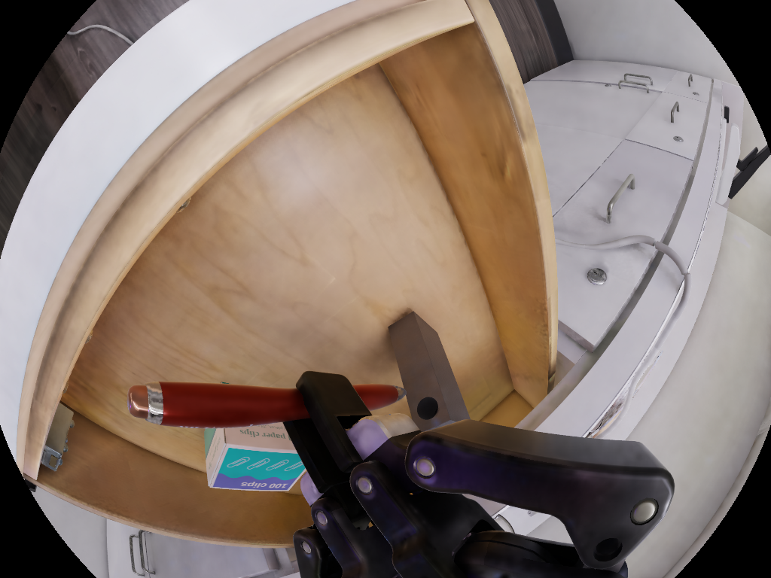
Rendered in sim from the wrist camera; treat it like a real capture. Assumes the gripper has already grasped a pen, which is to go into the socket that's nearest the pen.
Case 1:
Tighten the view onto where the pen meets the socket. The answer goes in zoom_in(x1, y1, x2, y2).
zoom_in(350, 340, 460, 450)
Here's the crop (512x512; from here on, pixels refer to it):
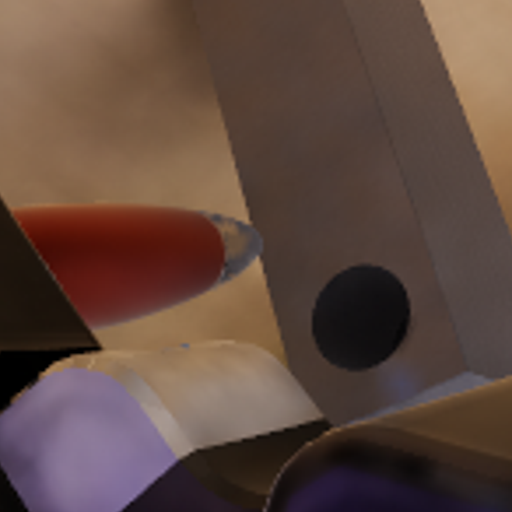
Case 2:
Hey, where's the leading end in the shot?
(250, 243)
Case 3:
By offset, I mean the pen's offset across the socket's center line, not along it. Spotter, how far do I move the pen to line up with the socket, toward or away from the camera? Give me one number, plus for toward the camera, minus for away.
+2.4 mm
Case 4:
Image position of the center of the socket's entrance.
(360, 317)
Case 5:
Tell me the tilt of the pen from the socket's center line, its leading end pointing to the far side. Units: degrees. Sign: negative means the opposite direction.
12
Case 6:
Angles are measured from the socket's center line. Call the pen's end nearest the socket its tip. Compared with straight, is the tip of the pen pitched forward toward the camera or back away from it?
The tip is pitched back away from the camera.
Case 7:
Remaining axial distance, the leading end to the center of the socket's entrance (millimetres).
27.8 mm
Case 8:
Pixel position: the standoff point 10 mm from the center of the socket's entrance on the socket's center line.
(325, 303)
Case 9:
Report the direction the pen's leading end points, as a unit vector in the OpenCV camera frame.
[0.51, 0.25, 0.82]
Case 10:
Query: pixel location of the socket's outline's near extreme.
(405, 335)
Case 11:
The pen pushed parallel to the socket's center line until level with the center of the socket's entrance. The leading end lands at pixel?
(355, 290)
